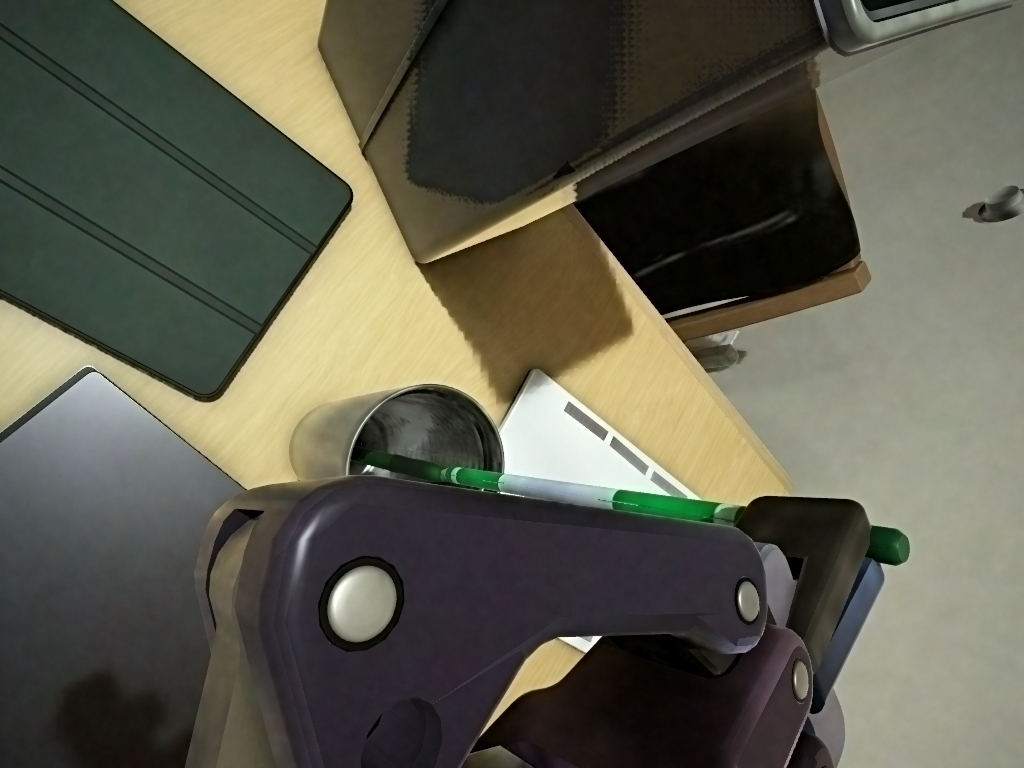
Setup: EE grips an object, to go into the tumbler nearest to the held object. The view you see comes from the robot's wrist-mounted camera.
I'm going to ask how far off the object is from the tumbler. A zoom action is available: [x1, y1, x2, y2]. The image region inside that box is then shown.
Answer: [300, 300, 570, 570]
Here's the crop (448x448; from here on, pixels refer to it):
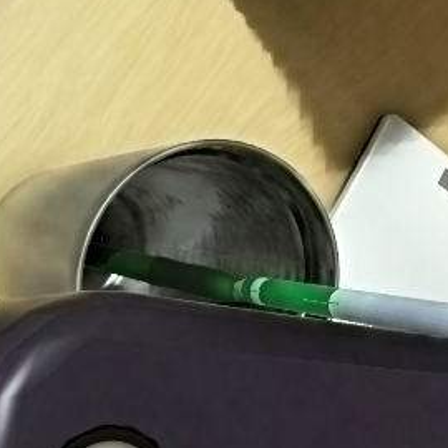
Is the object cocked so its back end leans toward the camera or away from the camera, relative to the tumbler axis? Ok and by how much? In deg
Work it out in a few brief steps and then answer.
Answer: Leading end at (233, 286)
50 mm back along its center line: (327, 301)
If it were straight, that would be at (317, 307)
The difference has a component of 7.8 px away from the camera
At about 3.7 px/mm, that's 7.8 / 3.7 = 2.1 mm
Its back end leans asin(2.1 / 50) = 2° that way, so its leading end points toward the camera
Answer: away, 2°
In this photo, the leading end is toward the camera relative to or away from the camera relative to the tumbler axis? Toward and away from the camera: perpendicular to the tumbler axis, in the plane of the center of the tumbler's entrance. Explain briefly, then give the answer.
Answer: Leading end at (233, 286), tumbler at (218, 280)
Gap along the axis ≈ 2.2 mm
Pushed straight in, it lands at (230, 285)
Its miss has a component of 13.0 px away from the camera
Scale that way ≈ 3.26 px/mm
Offset = 13.0 / 3.26 = 4.0 mm
Answer: away
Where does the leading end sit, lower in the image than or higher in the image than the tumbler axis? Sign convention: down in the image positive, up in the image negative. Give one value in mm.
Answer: +0.6
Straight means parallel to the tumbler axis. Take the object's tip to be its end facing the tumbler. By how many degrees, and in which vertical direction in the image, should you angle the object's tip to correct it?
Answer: 2° up
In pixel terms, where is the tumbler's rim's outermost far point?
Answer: (332, 308)
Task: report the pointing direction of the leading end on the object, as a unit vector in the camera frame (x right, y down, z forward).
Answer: [-0.55, 0.06, 0.83]
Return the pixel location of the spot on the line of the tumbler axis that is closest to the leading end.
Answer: (221, 281)
